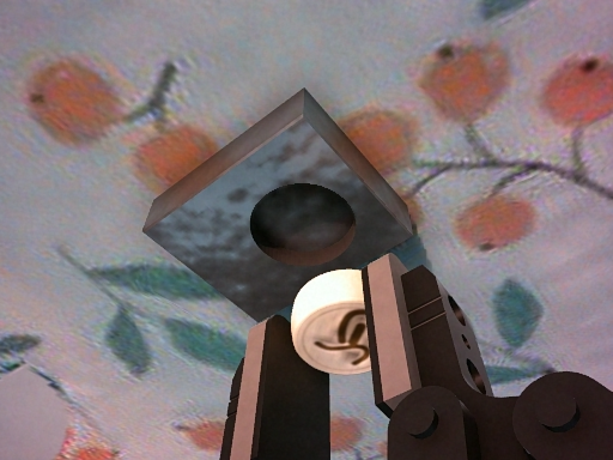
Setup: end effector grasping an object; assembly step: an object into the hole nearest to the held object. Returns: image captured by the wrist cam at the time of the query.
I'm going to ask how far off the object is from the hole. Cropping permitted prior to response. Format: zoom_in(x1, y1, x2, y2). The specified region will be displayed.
zoom_in(190, 100, 540, 450)
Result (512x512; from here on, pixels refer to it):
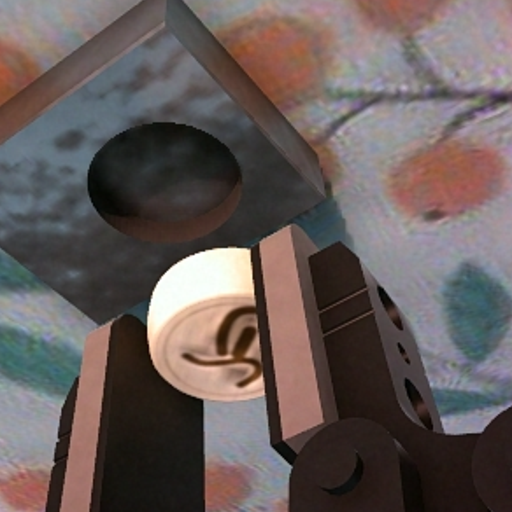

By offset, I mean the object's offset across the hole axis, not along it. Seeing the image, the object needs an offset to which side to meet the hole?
The left

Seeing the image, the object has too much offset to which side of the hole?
The right

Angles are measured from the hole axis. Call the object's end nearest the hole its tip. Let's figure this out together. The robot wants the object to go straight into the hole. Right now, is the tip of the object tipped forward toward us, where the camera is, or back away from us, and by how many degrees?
Back away from us, 2 degrees.

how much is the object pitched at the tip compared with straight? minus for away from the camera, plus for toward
-2°

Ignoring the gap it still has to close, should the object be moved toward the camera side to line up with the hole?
Yes
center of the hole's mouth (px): (164, 186)
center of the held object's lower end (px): (227, 303)
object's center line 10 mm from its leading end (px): (231, 351)
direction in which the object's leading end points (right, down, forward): [0.00, -0.60, 0.80]
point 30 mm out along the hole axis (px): (160, 311)
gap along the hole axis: 24.9 mm
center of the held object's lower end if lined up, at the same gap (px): (161, 286)
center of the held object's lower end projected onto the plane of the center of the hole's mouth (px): (222, 202)
